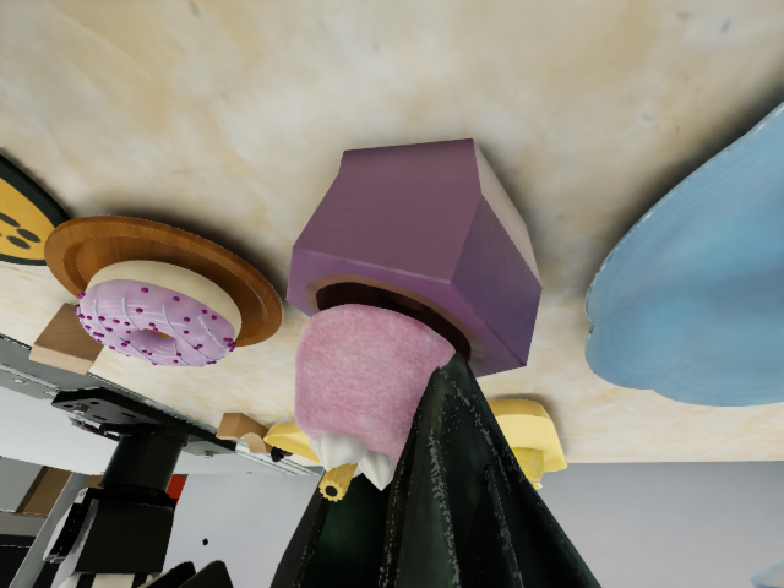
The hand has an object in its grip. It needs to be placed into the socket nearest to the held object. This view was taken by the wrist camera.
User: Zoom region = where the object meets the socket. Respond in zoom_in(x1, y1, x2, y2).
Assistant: zoom_in(250, 148, 690, 588)
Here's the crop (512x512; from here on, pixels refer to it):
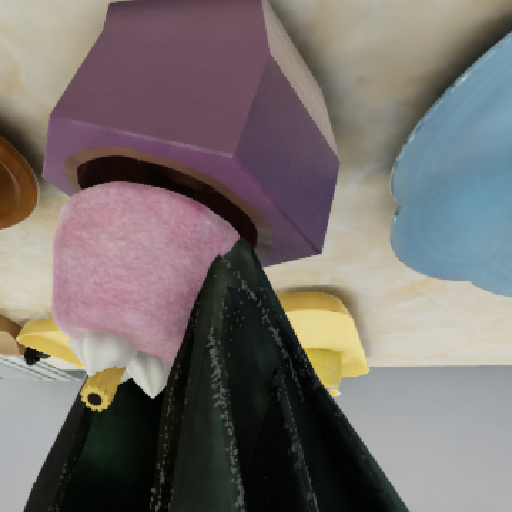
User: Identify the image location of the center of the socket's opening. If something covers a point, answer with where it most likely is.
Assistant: (164, 211)
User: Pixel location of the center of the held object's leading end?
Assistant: (154, 233)
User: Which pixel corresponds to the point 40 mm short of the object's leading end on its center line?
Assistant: (113, 378)
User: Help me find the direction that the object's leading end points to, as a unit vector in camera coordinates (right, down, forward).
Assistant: [0.23, -0.78, 0.57]
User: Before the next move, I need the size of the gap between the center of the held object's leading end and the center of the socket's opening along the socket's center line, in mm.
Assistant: 8.7 mm
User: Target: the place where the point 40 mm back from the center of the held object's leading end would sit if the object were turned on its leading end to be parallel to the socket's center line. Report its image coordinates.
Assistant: (97, 373)
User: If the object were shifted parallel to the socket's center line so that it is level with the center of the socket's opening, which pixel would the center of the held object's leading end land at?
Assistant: (164, 208)
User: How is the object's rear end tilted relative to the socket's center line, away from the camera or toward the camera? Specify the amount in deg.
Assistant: Toward, 9.0 deg
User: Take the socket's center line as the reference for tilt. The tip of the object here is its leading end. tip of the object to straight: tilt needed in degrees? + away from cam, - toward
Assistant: -9.0°
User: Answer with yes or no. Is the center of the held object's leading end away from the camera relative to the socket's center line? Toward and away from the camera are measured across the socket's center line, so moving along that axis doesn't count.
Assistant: No
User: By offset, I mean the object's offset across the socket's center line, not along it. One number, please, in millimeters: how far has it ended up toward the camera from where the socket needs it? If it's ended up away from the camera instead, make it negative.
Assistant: +3.2 mm
